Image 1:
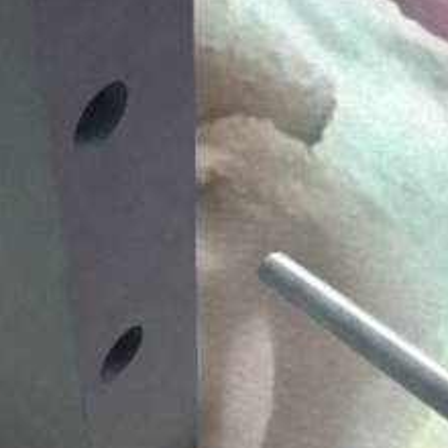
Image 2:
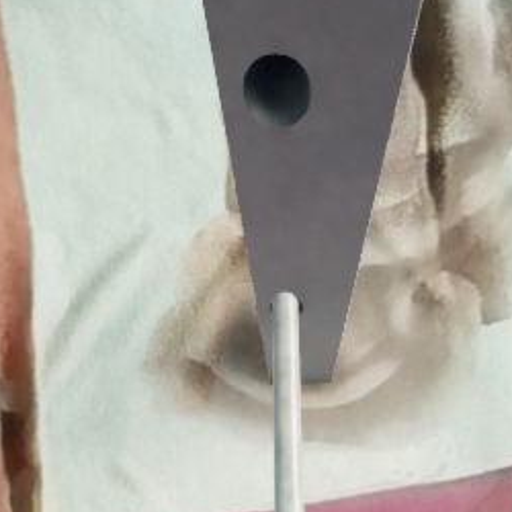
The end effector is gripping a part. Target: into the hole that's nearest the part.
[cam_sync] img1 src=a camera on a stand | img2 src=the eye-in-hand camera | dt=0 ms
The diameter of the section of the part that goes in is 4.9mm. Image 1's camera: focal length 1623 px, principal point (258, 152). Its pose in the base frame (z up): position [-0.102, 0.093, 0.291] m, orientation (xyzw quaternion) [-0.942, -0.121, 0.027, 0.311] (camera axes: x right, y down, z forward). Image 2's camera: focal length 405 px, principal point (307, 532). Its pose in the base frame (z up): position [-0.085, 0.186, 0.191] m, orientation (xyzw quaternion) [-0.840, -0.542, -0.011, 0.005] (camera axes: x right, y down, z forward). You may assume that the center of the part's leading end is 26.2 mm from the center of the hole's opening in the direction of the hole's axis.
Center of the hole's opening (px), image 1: (101, 117)
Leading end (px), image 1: (265, 263)
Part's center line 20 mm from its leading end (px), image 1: (394, 356)
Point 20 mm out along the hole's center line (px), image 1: (226, 197)
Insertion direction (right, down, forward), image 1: [-0.80, -0.49, 0.34]
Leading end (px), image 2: (284, 297)
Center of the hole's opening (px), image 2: (277, 93)
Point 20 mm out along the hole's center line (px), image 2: (281, 222)
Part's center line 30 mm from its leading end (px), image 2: (288, 466)
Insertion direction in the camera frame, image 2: [-0.03, -1.00, 0.00]
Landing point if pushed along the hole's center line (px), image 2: (279, 149)
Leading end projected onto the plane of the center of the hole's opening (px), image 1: (105, 160)
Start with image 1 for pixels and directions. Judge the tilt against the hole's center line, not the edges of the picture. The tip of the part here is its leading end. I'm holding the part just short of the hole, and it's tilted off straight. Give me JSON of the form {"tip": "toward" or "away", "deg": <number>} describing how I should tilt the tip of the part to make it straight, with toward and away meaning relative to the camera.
{"tip": "away", "deg": 4}
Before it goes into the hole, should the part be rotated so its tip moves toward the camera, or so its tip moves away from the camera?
It should be rotated so its tip moves away from the camera.
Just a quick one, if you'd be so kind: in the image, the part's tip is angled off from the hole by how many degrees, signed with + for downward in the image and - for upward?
-3°
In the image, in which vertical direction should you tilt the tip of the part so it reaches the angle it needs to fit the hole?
Down
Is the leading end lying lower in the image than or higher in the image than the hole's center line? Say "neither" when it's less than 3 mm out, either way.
Lower
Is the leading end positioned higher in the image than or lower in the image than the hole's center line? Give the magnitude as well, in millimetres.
Lower, 4.4 mm
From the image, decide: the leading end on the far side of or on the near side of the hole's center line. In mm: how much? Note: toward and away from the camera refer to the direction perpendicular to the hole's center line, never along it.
Far side, 8.1 mm
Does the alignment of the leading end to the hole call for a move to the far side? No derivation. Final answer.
No
